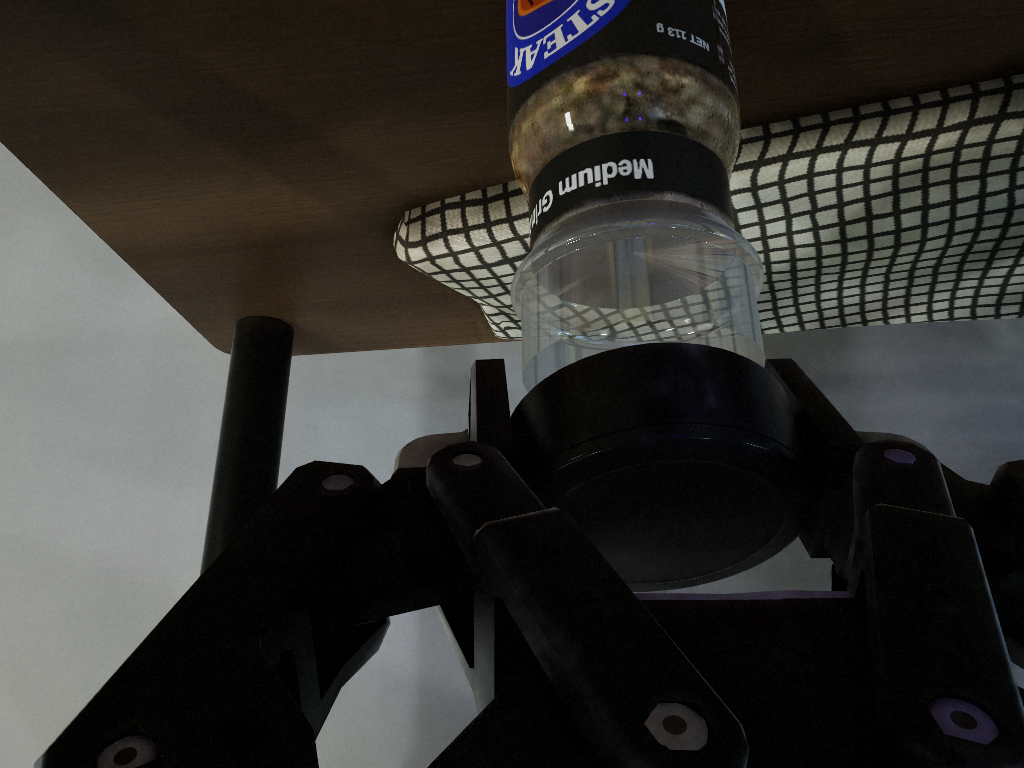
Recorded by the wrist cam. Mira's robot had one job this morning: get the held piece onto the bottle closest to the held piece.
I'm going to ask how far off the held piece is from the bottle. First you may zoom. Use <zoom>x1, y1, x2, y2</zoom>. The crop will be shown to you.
<zoom>420, 0, 990, 570</zoom>
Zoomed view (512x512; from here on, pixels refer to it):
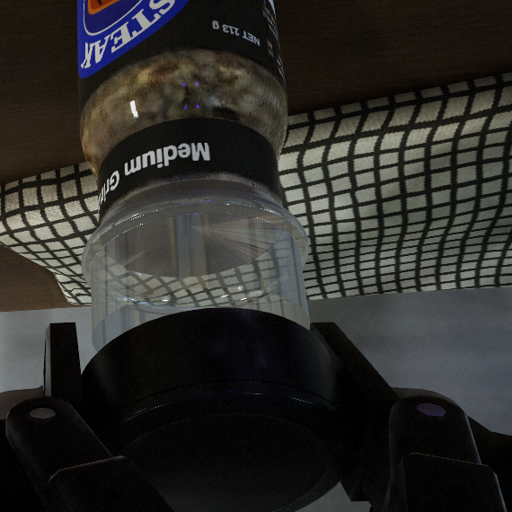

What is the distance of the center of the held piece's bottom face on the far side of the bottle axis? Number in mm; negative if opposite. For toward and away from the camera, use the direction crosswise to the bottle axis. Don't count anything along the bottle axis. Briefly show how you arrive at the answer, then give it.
Leading end at (202, 391), bottle at (193, 269)
Gap along the axis ≈ 32.3 mm
Pushed straight on, it lands at (191, 255)
Its miss has a component of 14.7 px towards the camera
Scale that way ≈ 2.15 px/mm
Offset = 14.7 / 2.15 = 6.8 mm
Final answer: -6.8

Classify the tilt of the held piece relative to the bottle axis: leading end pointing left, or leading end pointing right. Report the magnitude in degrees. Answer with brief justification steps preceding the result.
Leading end at (202, 391)
10 mm back along its center line: (209, 432)
If it were straight, that would be at (206, 438)
The difference has a component of 3.2 px right
At about 5.09 px/mm, that's 3.2 / 5.09 = 0.6 mm
Its tail end leans asin(0.6 / 10) = 3° that way, so its leading end points left
Final answer: 3° left

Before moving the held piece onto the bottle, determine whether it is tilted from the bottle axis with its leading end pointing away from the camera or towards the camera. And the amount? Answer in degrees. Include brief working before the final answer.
If it were straight, the held piece would be seen about 71° from end-on
It's seen about 55° from end-on
Its tail end leans 71 - 55 = 16° towards the camera, so its leading end points away from the camera
Final answer: 16° away

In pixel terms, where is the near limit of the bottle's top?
(188, 206)

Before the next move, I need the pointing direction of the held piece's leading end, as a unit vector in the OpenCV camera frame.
[-0.03, -0.77, 0.64]

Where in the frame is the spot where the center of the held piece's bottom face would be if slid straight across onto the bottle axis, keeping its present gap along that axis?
(204, 402)
